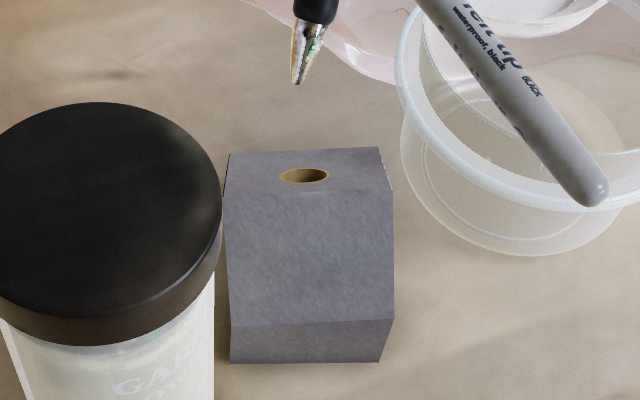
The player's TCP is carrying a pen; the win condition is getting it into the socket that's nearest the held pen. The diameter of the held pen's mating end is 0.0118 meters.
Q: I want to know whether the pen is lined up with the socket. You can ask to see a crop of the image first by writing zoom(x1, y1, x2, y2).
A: zoom(190, 10, 440, 260)
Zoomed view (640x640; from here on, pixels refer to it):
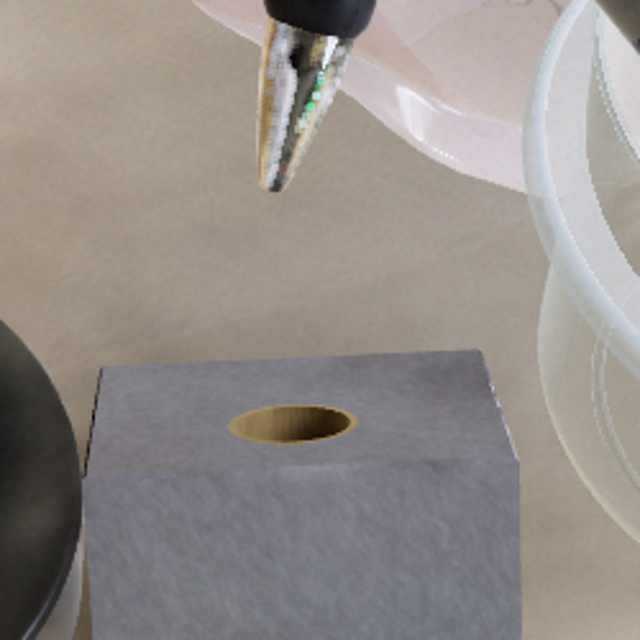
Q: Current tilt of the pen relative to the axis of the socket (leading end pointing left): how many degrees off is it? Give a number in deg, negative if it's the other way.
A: 16
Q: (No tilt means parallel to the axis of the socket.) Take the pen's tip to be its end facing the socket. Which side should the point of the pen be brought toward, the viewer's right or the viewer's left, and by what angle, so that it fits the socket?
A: The viewer's right, 16°
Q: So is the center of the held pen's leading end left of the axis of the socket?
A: yes
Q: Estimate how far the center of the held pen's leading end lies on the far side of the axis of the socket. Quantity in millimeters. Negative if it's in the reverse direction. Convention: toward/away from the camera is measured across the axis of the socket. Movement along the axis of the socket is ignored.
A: 3.0
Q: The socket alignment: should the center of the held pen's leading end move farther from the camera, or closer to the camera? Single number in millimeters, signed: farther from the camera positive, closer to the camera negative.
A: -3.0
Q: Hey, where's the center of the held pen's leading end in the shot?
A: (270, 188)
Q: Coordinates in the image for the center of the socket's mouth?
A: (293, 423)
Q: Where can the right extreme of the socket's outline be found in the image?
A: (350, 421)
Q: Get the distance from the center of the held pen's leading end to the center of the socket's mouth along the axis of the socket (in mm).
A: 25.4 mm
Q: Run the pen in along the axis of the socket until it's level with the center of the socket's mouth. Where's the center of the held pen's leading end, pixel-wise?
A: (280, 415)
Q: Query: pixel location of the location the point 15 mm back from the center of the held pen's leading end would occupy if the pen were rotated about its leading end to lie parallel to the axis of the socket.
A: (264, 48)
